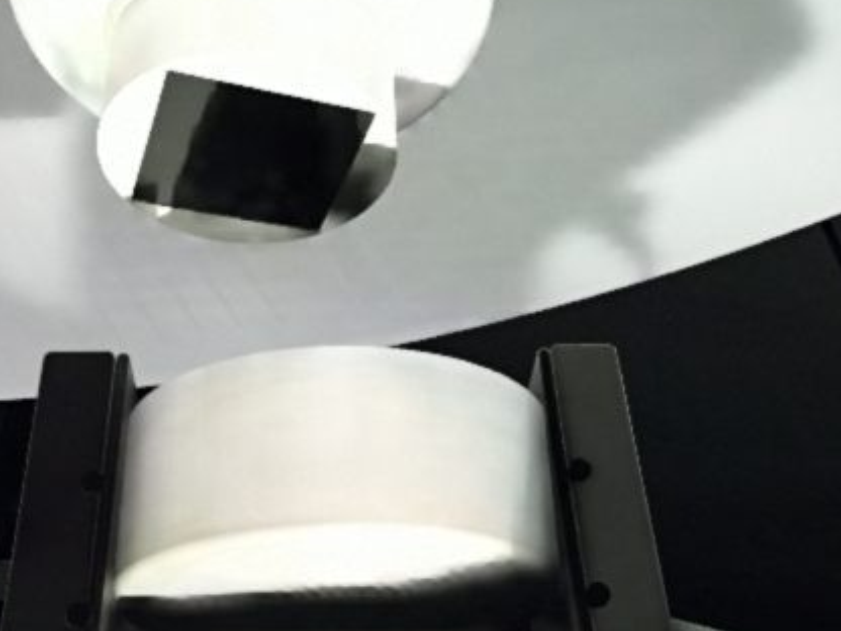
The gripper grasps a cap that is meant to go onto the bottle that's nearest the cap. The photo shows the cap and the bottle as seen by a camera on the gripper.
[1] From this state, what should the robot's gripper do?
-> Swing the cap's tail end 4 deg towards the camera, pivoting on its leading end. Shift the cap 0.0092 m left and 0.0058 m towards the camera. Then slide it straight on.
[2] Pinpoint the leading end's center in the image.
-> x=340, y=440
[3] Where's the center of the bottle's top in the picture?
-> x=249, y=156
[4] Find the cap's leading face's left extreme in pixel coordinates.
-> x=127, y=440
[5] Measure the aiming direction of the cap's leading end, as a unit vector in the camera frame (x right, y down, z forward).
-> [-0.04, -0.84, 0.53]
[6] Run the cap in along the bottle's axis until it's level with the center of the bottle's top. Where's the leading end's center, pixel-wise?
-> x=336, y=192
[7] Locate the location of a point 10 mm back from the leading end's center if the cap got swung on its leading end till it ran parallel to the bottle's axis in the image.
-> x=341, y=542
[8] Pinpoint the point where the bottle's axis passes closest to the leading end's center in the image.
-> x=239, y=411
